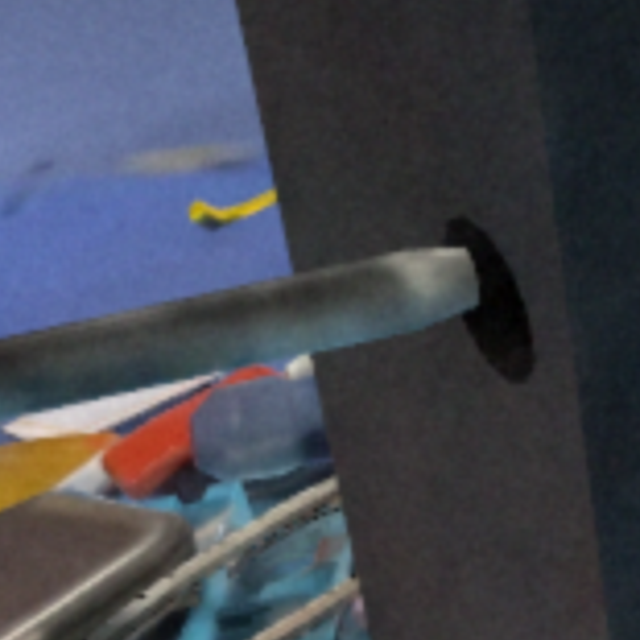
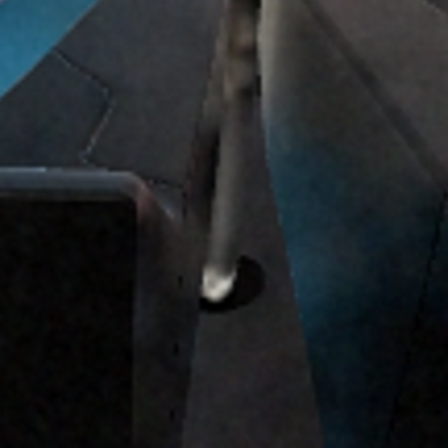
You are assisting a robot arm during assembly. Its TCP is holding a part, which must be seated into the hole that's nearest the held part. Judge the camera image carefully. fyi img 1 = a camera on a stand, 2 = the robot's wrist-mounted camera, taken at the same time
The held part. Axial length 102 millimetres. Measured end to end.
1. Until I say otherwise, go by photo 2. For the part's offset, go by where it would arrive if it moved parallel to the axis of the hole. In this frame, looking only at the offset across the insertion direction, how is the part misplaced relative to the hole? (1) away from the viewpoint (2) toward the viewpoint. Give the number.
2

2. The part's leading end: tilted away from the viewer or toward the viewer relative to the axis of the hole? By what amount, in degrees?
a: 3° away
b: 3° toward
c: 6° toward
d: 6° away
d

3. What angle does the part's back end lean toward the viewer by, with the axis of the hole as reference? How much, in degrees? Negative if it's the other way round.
6

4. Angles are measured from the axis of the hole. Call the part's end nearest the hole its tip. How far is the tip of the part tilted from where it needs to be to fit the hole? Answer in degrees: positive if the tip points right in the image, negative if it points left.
-11°

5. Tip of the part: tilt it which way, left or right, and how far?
11° to the right

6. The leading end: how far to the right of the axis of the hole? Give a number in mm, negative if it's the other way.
-1

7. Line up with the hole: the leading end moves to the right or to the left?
Right

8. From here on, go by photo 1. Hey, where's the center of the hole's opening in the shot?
(488, 301)

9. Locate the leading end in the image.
(470, 275)

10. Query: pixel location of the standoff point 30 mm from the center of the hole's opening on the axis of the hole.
(15, 505)

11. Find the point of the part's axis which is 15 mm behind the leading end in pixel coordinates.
(217, 338)

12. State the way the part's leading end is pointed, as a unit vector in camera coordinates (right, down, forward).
[0.96, -0.25, 0.14]

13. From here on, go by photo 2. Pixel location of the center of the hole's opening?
(221, 282)

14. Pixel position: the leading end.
(213, 289)

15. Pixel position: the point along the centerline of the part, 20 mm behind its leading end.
(227, 147)

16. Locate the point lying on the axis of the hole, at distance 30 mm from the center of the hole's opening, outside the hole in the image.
(183, 50)

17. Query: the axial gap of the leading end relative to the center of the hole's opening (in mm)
1

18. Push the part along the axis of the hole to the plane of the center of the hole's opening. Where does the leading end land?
(215, 295)

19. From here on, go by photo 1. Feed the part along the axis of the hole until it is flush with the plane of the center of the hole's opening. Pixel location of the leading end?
(485, 269)

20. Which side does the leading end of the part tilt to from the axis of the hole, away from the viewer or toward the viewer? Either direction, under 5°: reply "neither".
Toward

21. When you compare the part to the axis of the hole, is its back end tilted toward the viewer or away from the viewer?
Away
